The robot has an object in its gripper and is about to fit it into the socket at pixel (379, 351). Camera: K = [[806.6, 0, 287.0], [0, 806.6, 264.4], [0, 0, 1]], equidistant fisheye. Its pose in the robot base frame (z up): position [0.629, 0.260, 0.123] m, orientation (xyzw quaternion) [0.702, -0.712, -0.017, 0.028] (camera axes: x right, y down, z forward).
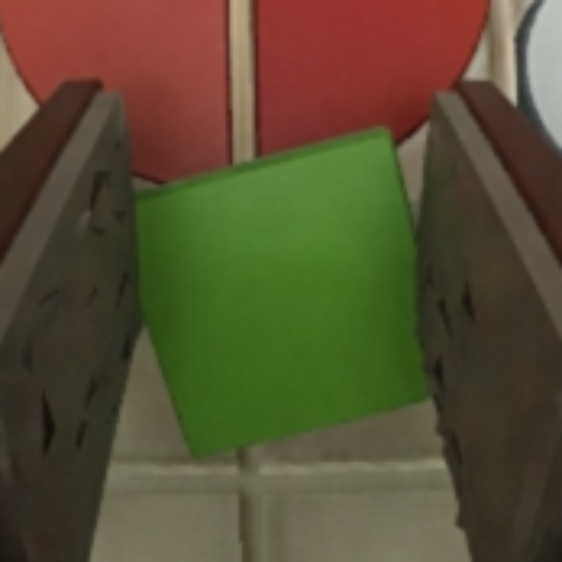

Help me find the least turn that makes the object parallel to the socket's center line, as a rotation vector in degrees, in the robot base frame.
[0, 11, 0]

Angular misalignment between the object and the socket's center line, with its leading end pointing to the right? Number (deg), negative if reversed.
0

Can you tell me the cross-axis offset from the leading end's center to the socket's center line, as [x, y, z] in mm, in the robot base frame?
[-7.2, -10.0, 0.0]

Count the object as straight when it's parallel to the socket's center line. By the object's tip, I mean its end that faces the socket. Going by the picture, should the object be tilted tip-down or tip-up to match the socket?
tip-down

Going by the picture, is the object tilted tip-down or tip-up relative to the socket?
tip-up

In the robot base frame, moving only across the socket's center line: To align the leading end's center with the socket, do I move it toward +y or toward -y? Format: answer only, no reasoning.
-y

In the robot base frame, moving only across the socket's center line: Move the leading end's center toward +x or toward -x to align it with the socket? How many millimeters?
-x, 7.2 mm

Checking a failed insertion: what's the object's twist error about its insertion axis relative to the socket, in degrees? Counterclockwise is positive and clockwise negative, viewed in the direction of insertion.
14°

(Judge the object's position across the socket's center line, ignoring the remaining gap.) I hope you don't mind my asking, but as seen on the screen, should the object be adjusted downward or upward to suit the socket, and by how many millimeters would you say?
Downward, 7.0 mm
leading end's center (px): (285, 291)
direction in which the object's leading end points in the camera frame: [-0.02, -0.25, 0.97]
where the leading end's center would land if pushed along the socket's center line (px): (284, 285)
